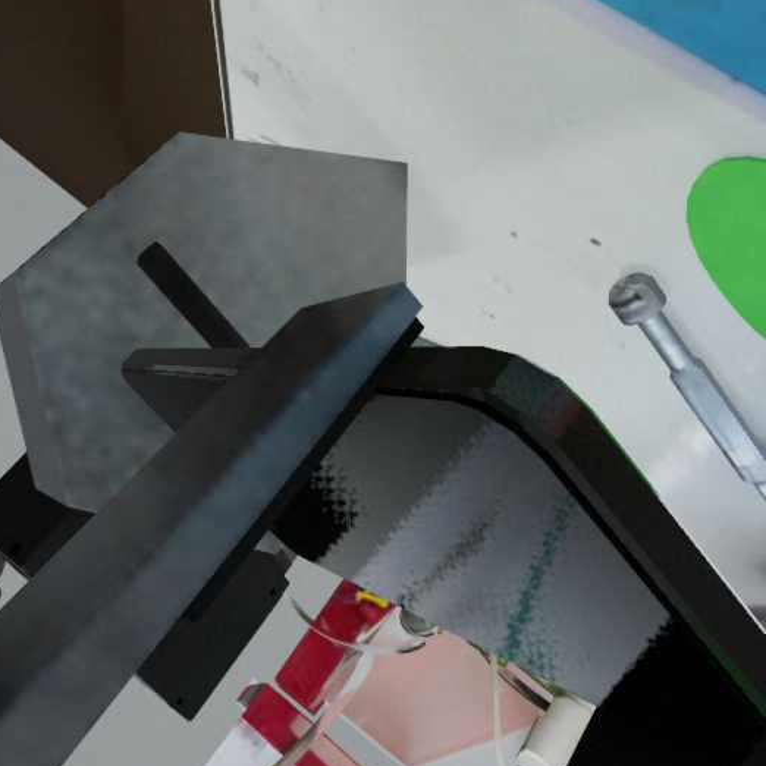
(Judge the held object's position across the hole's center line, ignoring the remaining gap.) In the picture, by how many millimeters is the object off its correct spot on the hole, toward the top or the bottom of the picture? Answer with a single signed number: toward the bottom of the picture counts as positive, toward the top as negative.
+31.7 mm
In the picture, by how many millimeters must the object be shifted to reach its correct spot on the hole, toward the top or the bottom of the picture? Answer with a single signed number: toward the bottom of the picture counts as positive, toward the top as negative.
-31.7 mm
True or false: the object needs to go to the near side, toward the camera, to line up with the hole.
False
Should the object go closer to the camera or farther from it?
Farther
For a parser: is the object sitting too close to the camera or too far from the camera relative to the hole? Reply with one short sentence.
It is too close to the camera.
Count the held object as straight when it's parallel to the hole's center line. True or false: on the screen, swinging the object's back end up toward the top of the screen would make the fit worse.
False
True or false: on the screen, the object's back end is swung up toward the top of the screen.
False
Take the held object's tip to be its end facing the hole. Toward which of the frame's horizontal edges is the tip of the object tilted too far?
Toward the top edge
